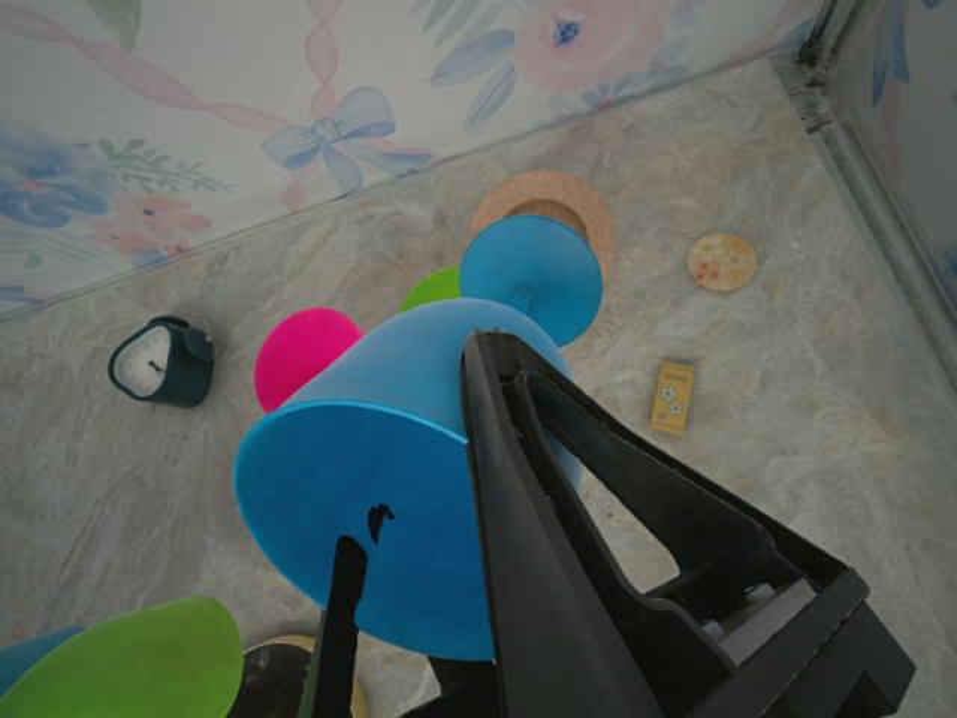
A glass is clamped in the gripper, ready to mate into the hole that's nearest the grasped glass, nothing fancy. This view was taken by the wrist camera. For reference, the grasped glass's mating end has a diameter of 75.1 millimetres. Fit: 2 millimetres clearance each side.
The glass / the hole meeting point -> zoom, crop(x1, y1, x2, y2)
crop(250, 110, 840, 700)
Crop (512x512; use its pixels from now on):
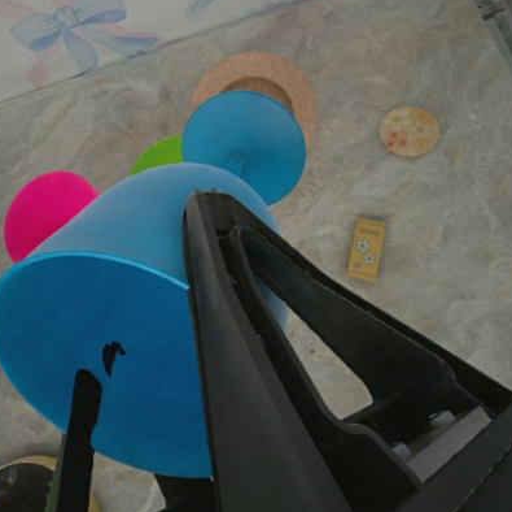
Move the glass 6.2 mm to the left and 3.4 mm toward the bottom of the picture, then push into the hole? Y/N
No. That move goes the wrong way. Swing the glass's tail end 10 degrees to the right and 8 degrees toward the top of the picture, pivoting on its leading end. Shift the glass 6.2 mm to the right and 3.4 mm toward the bottom of the picture. Then push it straight in.
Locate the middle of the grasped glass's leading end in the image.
(241, 153)
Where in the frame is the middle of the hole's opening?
(251, 120)
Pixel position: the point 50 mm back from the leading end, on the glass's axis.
(222, 189)
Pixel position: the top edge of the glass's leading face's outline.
(242, 89)
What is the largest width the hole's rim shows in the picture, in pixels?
86 px
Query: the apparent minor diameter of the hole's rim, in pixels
83 px
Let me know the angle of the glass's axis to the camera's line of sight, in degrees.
24 degrees
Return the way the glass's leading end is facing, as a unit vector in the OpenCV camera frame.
[0.28, -0.48, 0.83]
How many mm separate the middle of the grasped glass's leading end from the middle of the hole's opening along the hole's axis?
Unclear when looking along the axis: about 138 to 179 mm. A side view would help.
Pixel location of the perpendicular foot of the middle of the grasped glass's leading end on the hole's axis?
(251, 159)
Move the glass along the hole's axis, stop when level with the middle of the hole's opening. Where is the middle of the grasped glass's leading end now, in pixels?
(245, 116)
